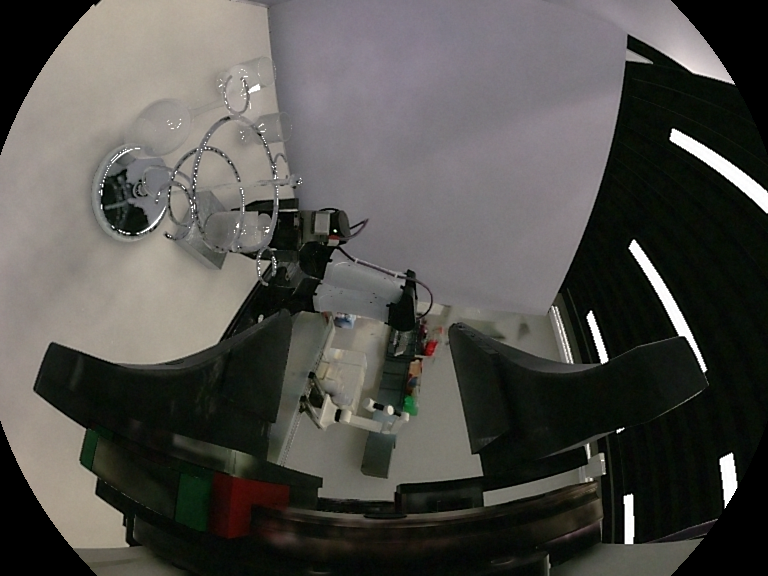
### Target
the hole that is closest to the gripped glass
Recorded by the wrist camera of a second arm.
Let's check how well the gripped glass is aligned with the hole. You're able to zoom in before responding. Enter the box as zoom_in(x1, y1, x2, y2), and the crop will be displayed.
zoom_in(160, 170, 280, 290)
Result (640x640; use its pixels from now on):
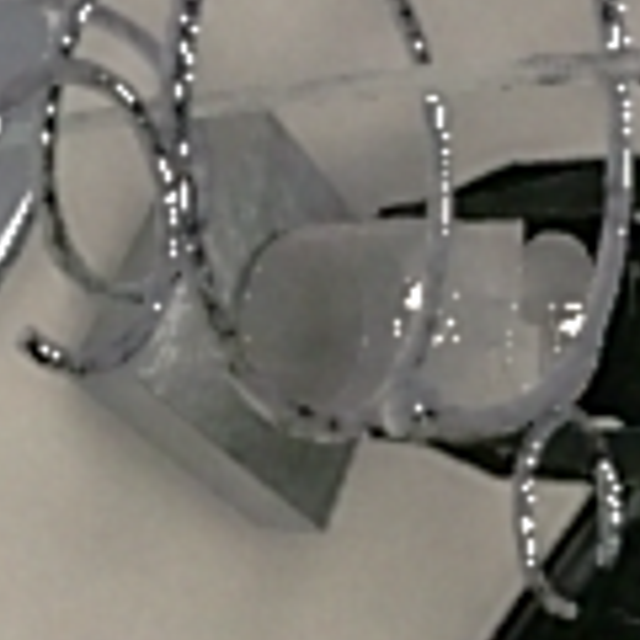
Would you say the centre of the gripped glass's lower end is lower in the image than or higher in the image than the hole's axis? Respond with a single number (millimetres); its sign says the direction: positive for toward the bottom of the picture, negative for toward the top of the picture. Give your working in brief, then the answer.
Leading end at (307, 323), hole at (293, 329)
Gap along the axis ≈ 9.7 mm
Pushed straight in, it lands at (288, 323)
Its miss has a component of 6.0 px toward the top of the picture
Scale that way ≈ 2.79 px/mm
Offset = 6.0 / 2.79 = 2.2 mm
Answer: -2.2
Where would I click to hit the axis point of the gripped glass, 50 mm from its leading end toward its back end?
(409, 322)
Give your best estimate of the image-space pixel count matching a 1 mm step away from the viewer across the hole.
1.8
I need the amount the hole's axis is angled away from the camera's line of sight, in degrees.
46°
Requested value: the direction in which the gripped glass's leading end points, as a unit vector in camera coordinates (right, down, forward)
[-0.98, -0.09, 0.16]
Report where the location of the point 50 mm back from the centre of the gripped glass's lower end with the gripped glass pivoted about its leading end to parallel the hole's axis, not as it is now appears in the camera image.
(411, 322)
